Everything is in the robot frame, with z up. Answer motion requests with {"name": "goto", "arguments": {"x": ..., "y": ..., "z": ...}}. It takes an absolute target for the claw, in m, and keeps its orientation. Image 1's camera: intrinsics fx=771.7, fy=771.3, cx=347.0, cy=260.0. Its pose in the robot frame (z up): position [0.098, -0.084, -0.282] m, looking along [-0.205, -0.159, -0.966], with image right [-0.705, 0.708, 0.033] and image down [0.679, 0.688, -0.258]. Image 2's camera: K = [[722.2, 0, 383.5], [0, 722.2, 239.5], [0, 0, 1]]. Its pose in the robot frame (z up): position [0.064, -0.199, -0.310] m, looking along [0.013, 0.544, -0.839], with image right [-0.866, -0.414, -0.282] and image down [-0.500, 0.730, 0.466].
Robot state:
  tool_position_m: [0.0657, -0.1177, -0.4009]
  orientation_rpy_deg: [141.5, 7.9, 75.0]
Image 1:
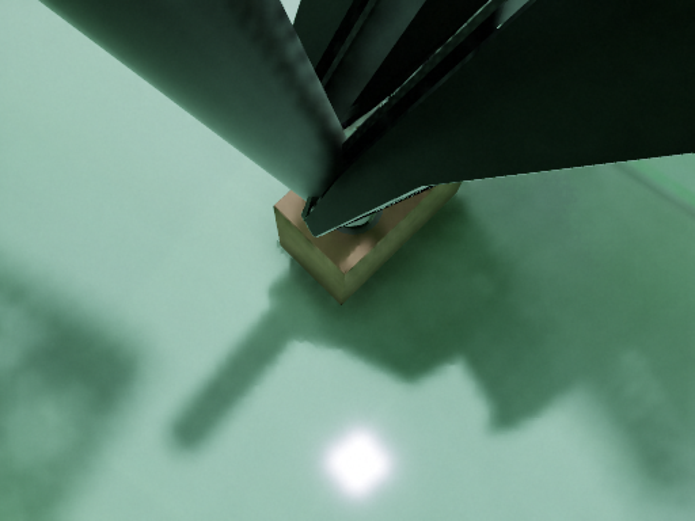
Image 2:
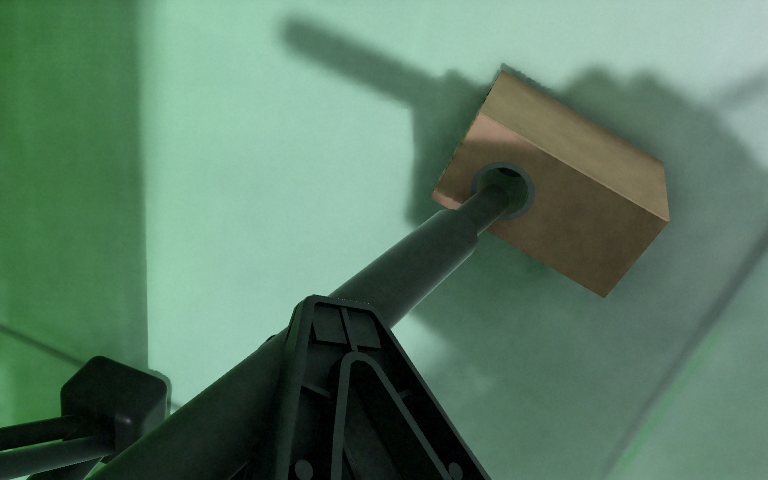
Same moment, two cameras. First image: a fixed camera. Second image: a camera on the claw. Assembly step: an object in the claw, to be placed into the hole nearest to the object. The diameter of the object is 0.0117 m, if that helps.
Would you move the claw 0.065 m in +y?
{"name": "goto", "arguments": {"x": 0.0657, "y": -0.0527, "z": -0.4009}}

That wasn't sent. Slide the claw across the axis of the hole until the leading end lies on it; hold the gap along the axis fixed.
{"name": "goto", "arguments": {"x": 0.0651, "y": -0.1196, "z": -0.4009}}

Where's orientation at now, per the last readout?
[141.5, 7.9, 75.0]
